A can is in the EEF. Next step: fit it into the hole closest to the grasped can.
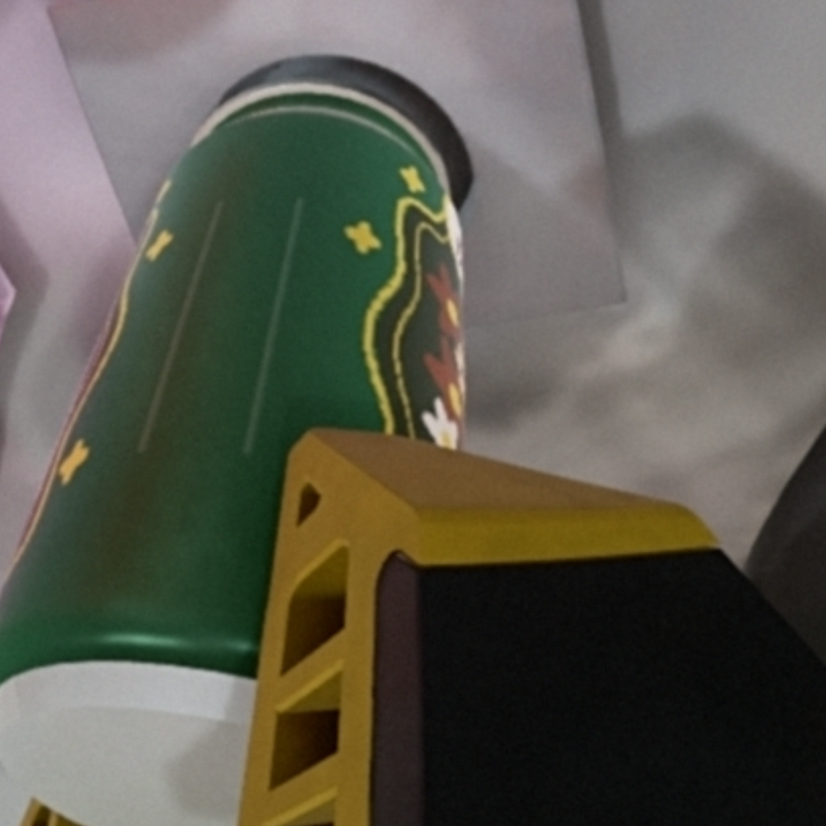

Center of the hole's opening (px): (331, 187)
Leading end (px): (315, 196)
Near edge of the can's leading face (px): (353, 83)
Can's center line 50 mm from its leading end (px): (282, 372)
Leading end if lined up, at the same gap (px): (328, 196)
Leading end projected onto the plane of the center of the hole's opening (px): (318, 186)
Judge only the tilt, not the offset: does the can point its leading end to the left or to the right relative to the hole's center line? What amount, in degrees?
Left, 5°
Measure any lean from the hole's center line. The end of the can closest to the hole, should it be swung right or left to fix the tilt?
It should be swung right.
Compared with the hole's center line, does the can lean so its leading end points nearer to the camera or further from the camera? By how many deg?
Nearer, 3°
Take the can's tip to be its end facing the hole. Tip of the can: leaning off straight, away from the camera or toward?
Toward
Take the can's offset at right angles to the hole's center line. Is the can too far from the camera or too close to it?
Too far from the camera, by 0.9 mm.
